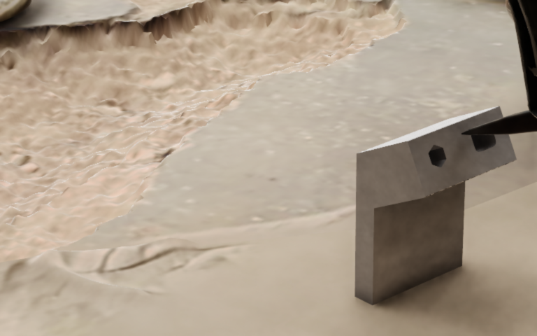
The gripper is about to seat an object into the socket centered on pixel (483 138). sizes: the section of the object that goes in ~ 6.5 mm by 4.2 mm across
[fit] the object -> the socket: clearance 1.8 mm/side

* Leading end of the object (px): (467, 131)
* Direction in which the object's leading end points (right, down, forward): [-0.59, 0.10, 0.80]
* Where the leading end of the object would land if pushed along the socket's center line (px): (463, 132)
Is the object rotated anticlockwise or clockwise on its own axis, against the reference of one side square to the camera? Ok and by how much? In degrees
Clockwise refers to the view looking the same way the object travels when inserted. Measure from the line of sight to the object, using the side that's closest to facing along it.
Anticlockwise, 9°
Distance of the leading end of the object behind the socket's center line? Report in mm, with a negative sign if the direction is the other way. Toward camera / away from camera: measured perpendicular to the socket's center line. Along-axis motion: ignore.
-8.0
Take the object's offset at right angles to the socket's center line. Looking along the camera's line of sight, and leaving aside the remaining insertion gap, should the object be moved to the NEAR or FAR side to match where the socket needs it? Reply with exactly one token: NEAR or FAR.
FAR
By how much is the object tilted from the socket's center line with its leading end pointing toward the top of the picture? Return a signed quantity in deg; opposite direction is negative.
3
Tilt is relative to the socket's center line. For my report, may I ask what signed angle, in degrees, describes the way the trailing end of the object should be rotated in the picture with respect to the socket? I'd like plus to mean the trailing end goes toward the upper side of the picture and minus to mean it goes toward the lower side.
+3°
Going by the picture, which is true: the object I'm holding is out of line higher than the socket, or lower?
higher
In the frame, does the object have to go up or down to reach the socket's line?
It has to go down in the frame.
